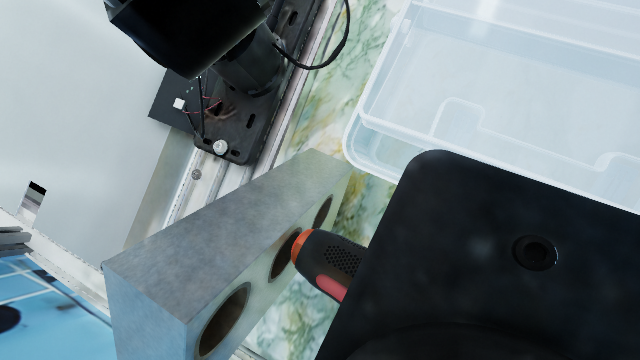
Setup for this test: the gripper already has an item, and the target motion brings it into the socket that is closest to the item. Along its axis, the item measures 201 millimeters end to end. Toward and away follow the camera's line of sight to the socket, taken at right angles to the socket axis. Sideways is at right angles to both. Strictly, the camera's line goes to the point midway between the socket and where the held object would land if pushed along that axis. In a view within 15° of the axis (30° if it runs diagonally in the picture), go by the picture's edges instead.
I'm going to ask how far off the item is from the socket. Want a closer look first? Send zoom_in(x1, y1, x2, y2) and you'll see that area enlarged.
zoom_in(240, 140, 390, 290)
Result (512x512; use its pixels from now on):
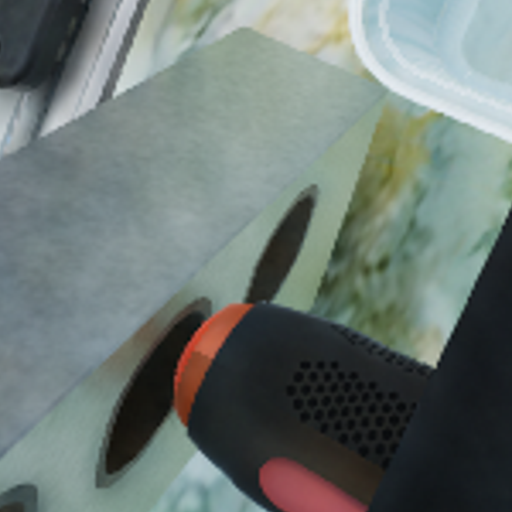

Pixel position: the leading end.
(192, 349)

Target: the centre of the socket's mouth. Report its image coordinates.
(156, 391)

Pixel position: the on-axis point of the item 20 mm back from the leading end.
(304, 413)

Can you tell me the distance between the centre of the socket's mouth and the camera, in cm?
16.8 cm

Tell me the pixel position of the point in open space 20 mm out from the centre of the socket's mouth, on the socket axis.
(260, 450)

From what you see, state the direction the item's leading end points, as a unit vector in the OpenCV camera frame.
[-0.86, -0.42, 0.28]

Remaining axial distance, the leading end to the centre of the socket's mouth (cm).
0.54 cm

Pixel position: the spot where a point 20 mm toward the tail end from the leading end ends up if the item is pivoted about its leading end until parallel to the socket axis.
(305, 411)

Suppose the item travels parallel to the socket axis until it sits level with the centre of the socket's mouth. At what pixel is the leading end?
(163, 332)

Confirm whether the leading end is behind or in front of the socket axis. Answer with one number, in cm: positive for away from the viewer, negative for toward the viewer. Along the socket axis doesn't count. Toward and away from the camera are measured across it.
-1.39
